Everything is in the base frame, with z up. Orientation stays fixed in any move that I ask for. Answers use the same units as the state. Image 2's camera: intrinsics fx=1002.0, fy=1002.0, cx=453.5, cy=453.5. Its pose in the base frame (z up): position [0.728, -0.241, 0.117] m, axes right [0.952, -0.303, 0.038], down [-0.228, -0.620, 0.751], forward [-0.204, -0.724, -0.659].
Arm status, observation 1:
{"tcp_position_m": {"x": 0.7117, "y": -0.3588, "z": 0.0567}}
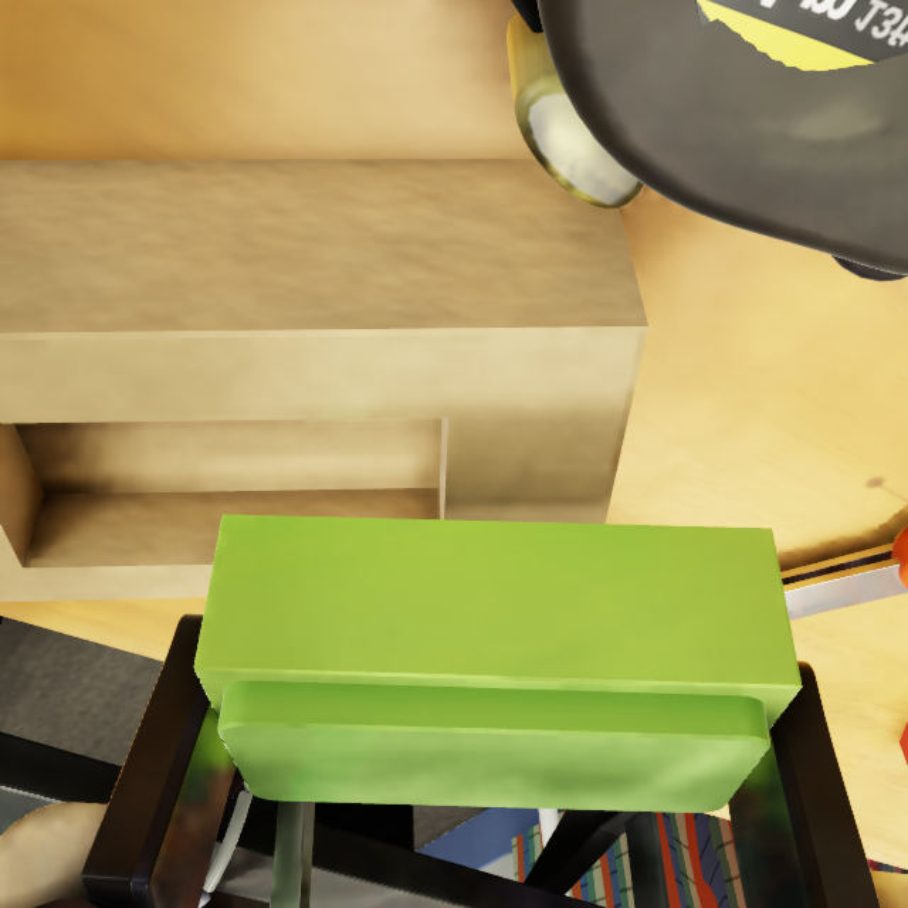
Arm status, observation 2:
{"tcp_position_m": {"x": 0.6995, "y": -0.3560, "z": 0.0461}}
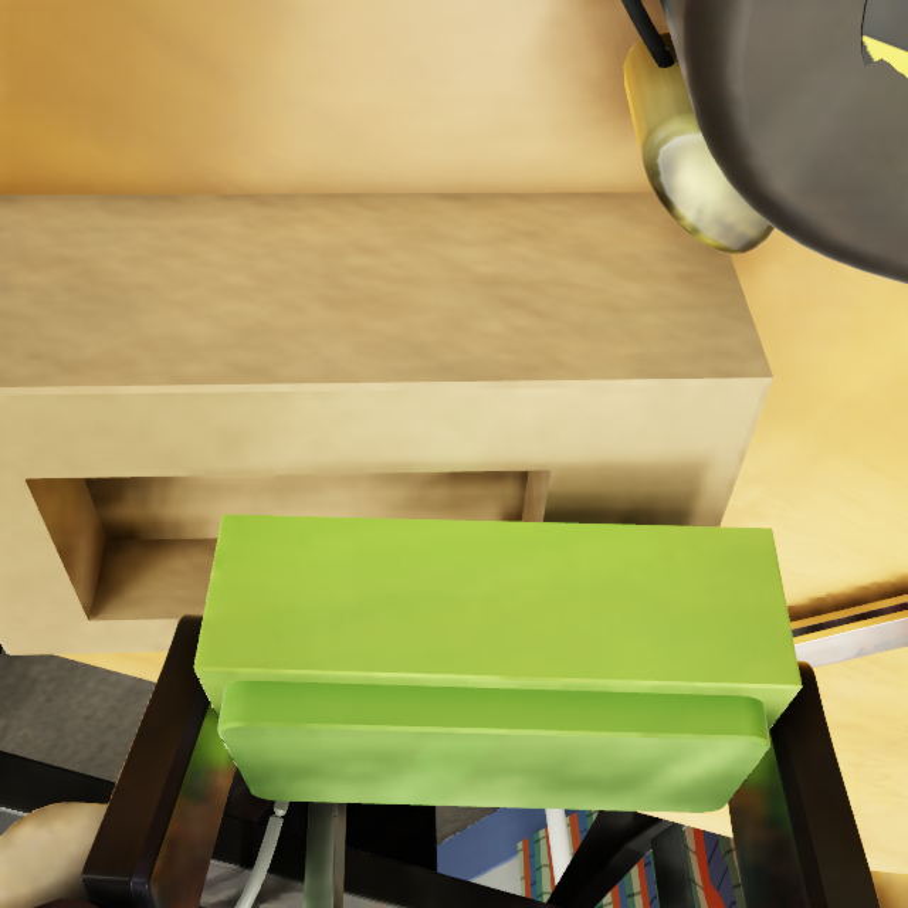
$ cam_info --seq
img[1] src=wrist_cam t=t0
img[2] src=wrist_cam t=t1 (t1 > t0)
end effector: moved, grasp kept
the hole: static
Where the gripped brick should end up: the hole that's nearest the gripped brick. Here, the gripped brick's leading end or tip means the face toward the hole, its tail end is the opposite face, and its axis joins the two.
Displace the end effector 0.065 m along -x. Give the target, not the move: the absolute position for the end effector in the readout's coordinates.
{"x": 0.6345, "y": -0.3560, "z": 0.0461}

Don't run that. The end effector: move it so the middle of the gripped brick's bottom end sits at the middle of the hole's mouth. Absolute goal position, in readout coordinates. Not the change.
{"x": 0.6748, "y": -0.3513, "z": 0.0377}

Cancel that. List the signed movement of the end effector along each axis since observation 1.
{"x": -0.0122, "y": 0.0028, "z": -0.0106}
